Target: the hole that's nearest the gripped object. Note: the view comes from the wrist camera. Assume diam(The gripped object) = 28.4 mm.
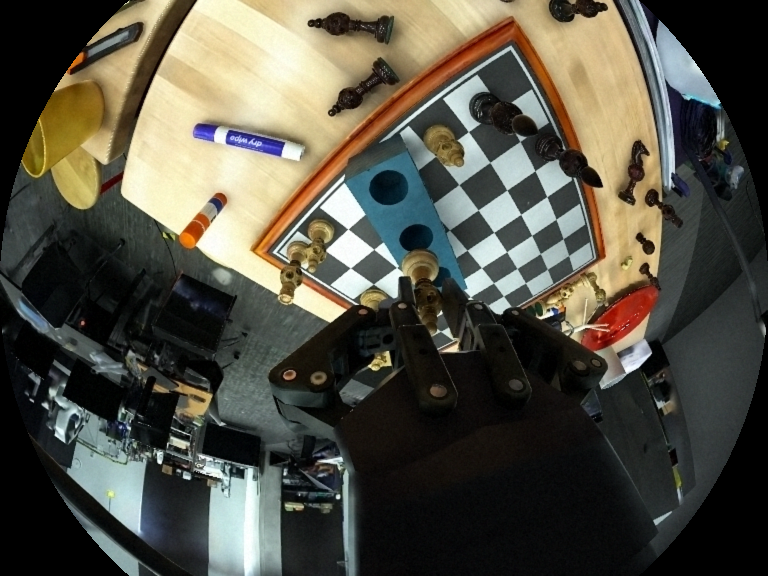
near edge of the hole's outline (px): (413, 224)
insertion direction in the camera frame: [-0.05, -0.72, 0.69]
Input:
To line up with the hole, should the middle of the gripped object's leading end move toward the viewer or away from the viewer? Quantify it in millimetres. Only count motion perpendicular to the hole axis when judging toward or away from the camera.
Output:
away, 2.4 mm
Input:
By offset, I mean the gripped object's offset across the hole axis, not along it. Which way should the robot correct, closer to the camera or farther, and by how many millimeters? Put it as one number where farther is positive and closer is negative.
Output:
+2.4 mm
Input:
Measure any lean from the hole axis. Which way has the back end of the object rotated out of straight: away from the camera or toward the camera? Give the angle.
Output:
Toward the camera, 8°
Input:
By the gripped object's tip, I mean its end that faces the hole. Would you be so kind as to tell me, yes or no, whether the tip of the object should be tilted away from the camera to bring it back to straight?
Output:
No
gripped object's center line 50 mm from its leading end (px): (428, 310)
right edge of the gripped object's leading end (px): (438, 260)
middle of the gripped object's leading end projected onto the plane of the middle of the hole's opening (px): (413, 236)
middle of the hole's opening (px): (416, 238)
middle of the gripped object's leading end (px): (420, 264)
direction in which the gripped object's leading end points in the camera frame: [0.00, -0.63, 0.78]
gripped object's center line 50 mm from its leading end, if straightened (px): (431, 317)
